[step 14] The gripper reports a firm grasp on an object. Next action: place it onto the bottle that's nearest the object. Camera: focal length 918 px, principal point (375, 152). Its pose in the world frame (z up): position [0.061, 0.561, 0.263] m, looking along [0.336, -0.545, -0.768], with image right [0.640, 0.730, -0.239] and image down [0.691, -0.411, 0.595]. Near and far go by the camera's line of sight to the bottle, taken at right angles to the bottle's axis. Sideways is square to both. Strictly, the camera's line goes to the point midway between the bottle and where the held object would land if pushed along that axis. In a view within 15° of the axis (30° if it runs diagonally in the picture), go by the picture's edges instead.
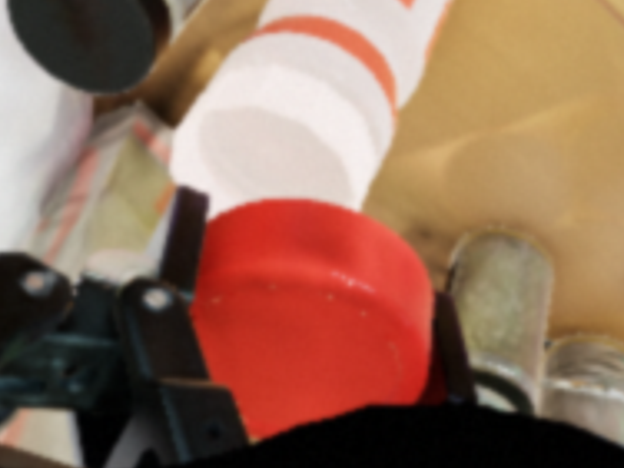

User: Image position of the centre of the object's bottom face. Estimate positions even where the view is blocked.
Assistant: (303, 295)
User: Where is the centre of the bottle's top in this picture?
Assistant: (263, 184)
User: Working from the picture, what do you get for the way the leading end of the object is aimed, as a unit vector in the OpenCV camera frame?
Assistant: [0.08, -0.60, 0.80]
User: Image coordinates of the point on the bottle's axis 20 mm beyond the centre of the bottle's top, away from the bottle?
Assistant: (233, 239)
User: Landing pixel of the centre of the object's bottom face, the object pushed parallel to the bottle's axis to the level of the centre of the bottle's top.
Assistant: (342, 203)
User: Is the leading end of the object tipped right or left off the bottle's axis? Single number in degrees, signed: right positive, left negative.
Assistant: -8.4
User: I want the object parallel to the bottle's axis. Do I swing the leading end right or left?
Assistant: Right
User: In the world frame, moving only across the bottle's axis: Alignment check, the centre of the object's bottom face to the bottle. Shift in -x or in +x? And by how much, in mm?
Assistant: -x, 14.5 mm
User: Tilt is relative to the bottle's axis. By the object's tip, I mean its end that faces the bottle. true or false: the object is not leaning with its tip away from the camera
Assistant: false
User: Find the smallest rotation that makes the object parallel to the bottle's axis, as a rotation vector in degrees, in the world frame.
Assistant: [8, -6, 0]
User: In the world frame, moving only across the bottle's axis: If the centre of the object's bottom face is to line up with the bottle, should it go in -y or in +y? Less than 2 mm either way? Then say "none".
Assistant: -y
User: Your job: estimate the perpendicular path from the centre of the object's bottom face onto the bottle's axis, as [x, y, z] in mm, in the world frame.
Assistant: [-14.5, -13.3, 0.0]
